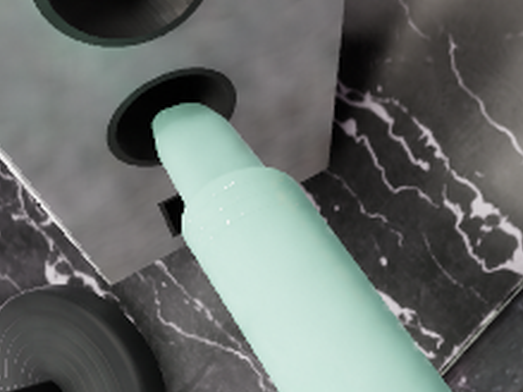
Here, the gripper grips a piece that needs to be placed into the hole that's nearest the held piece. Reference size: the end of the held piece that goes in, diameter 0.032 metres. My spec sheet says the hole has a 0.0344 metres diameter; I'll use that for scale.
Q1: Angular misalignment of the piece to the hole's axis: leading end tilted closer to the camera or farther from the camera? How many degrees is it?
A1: farther, 16 degrees
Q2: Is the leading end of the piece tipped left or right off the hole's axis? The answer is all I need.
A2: right
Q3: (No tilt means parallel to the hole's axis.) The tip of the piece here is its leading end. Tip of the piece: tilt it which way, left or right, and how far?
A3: 5° to the left
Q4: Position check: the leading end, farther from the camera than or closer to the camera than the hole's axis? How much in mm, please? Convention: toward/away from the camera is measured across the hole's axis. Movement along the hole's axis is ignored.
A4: closer, 7 mm
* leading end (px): [183, 123]
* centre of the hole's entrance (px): [175, 120]
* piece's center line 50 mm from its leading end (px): [270, 251]
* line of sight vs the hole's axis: 58 degrees
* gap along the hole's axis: 6 mm
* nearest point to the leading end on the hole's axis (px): [189, 136]
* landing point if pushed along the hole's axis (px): [168, 106]
